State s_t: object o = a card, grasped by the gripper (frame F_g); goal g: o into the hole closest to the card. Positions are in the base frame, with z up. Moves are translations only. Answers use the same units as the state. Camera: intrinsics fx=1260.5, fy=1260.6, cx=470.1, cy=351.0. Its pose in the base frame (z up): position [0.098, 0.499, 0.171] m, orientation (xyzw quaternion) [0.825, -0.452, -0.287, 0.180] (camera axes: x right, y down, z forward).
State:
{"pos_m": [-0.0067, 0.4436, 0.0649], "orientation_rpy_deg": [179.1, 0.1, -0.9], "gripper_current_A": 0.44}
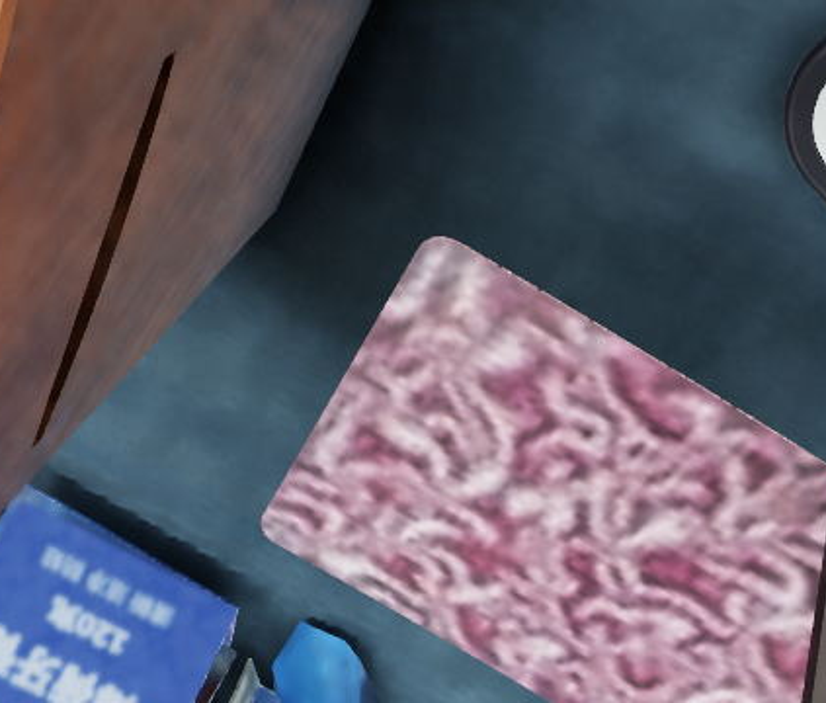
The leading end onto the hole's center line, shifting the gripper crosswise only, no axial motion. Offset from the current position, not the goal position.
[0.0070, 0.0000, 0.0098]
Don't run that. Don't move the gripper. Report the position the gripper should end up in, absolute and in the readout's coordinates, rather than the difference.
[-0.0067, 0.4436, 0.0649]
